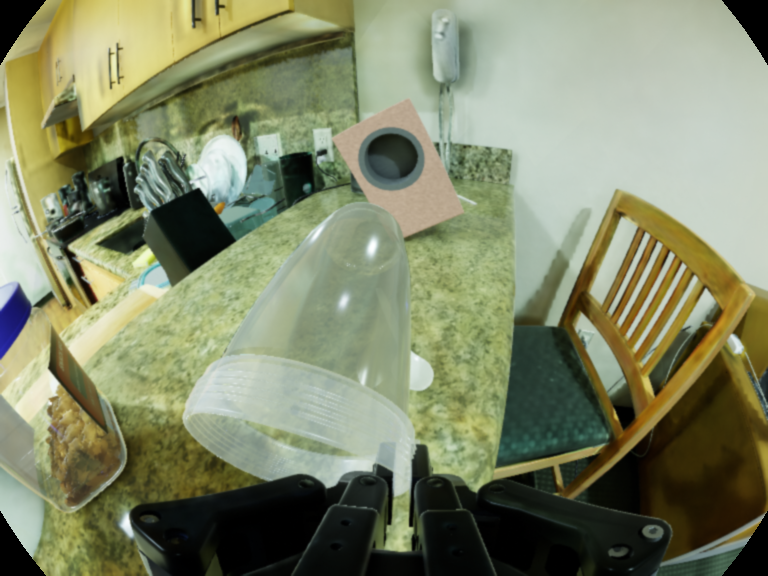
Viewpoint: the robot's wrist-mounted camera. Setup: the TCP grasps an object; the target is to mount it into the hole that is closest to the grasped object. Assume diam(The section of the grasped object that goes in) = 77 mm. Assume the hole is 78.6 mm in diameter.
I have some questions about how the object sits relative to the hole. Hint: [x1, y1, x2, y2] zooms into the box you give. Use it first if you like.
[190, 106, 660, 576]
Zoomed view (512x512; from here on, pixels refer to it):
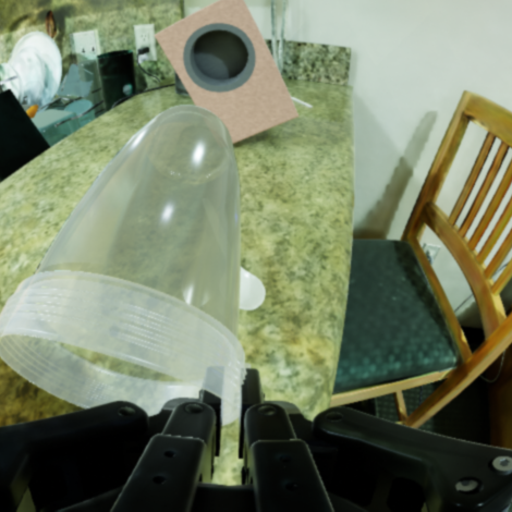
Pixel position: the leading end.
(189, 142)
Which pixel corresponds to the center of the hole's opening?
(219, 58)
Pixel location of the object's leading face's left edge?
(149, 140)
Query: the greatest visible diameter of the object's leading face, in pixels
82
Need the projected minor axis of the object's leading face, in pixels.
70
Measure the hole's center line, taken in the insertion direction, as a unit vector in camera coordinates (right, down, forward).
[0.09, -0.57, 0.82]
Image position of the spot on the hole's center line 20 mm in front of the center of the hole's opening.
(217, 61)
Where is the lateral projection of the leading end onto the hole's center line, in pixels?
(198, 113)
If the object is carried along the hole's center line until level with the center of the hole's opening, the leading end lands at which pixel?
(213, 75)
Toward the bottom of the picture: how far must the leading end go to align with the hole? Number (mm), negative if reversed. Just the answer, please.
-24
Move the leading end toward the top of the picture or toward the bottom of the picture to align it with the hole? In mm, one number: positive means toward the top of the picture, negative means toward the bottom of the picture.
24
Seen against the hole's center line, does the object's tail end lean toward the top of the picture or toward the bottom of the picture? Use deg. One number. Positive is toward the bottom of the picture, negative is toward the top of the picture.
4.4
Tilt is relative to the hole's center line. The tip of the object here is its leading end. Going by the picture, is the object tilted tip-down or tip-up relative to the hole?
tip-up
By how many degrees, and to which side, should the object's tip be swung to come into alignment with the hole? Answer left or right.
1.6 degrees, left
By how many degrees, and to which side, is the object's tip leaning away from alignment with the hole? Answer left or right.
1.6 degrees, right
